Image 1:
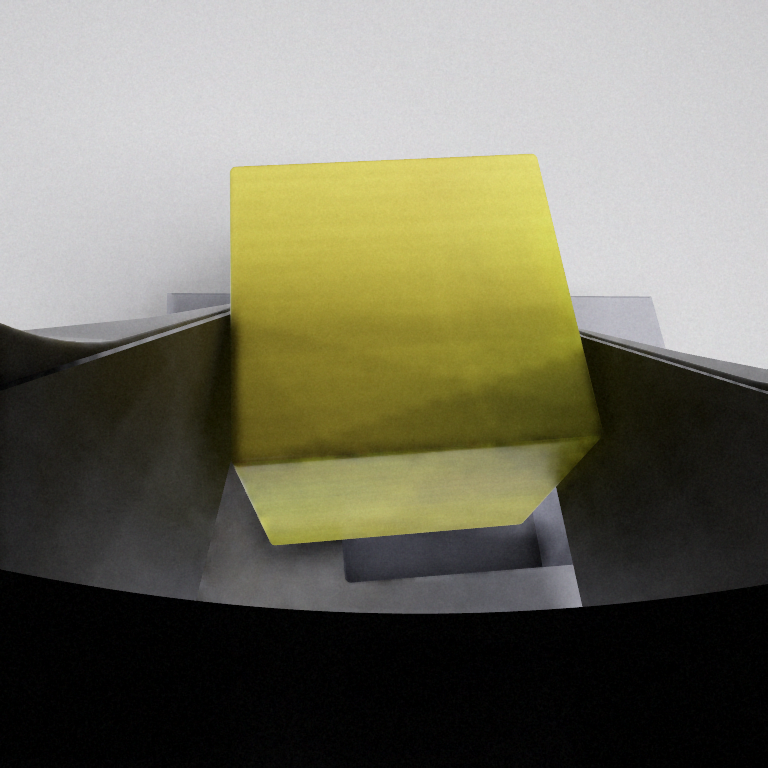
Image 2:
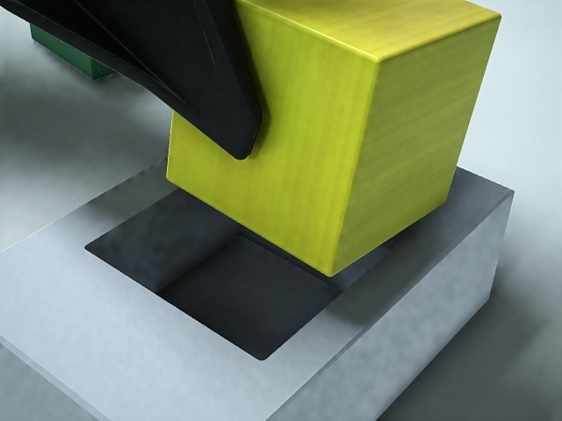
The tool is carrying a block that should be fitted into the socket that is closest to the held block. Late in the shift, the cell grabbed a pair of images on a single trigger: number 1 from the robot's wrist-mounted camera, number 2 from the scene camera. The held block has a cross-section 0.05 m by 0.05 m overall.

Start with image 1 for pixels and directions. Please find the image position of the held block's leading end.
[386, 417]
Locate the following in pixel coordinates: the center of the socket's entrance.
[458, 445]
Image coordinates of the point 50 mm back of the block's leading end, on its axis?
[402, 289]
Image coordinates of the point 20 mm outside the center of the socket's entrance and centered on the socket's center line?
[487, 413]
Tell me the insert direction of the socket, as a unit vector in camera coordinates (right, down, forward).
[-0.19, 0.39, 0.90]
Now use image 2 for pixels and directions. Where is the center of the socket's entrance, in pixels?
[248, 240]
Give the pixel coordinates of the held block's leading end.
[309, 191]
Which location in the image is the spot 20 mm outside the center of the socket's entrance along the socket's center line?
[249, 172]
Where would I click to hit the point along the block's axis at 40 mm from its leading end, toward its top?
[340, 38]
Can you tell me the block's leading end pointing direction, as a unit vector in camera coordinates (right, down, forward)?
[-0.15, 0.84, 0.53]
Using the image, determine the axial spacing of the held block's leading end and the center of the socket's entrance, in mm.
7.2 mm
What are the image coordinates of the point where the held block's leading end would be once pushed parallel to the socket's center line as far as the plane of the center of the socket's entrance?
[307, 215]
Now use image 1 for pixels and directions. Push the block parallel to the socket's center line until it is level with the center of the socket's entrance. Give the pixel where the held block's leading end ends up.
[380, 428]
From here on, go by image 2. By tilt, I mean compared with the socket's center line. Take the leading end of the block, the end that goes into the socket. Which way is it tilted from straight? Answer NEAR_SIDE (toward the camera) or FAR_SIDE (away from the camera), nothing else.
NEAR_SIDE
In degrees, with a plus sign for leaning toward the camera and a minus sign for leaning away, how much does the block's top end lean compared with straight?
-5°
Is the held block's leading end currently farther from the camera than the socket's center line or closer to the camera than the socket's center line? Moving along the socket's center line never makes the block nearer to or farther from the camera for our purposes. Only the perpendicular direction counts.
Farther
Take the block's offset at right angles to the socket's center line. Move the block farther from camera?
No
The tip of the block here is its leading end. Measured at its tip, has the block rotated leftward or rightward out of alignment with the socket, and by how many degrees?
Leftward, 7°
